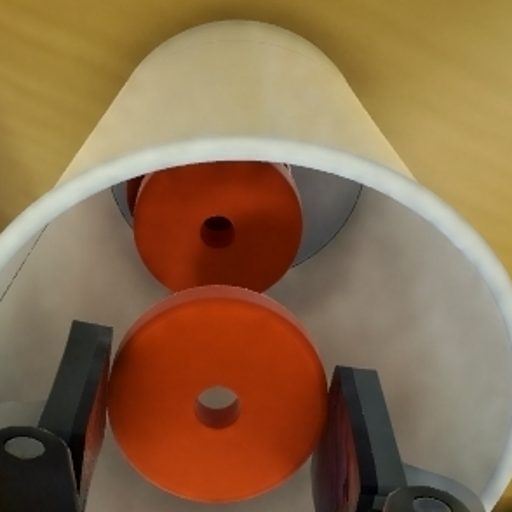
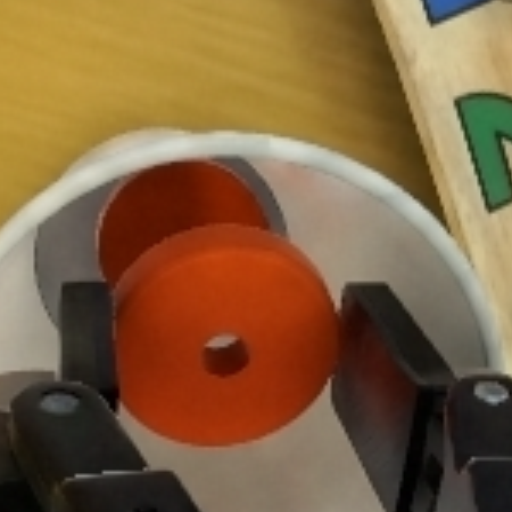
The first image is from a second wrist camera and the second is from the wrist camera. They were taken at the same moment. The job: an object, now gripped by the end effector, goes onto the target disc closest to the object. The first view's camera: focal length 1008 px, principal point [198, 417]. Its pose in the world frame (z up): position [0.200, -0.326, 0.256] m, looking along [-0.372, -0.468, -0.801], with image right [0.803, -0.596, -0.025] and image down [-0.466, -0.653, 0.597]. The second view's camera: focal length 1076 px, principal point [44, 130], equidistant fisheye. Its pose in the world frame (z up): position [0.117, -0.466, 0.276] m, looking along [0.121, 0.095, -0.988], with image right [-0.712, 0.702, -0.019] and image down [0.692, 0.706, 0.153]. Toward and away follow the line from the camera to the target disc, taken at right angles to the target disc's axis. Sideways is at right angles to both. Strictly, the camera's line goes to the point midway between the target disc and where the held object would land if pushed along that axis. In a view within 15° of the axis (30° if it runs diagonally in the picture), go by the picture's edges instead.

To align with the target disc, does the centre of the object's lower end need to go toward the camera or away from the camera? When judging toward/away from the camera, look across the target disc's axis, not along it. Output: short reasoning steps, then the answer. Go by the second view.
The second view: leading end at [217, 323], target disc at [185, 248]
The first view: leading end at [216, 385], target disc at [218, 233]
Let g be the gap along the axis, d the offset away from the second view's camera, and s the offset to the right in the second view
s ≈ 0.2 mm
In the second view it looks 13.4 mm out along the axis: 0.28 g + 0.96 d = 13.4
In the first view it looks 26.3 mm out along the axis: 0.44 g - 0.86 d + 0.25 s = 26.3
Solving: g = 55.4 mm, d = -2.2 mm
Answer: Away
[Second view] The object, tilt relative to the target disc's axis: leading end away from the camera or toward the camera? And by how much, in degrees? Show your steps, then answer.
If it were straight, the object would be seen about 21° from end-on
It's seen about 32° from end-on
Its rear end leans 32 - 21 = 11° away from the camera, so its leading end points toward the camera
Answer: Toward, 11°
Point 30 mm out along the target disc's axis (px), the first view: [216, 303]
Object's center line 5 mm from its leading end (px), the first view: [217, 396]
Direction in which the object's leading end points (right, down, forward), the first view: [0.00, -0.41, 0.91]
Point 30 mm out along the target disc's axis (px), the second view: [202, 290]
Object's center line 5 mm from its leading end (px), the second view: [221, 340]
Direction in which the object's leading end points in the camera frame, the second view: [0.01, -0.36, 0.93]
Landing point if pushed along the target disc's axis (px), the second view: [182, 239]
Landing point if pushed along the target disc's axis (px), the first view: [219, 242]
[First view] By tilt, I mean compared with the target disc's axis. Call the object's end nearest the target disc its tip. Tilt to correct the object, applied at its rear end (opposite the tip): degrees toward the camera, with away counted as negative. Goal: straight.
-12°
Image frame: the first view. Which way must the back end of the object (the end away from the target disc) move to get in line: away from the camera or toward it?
Away from the camera
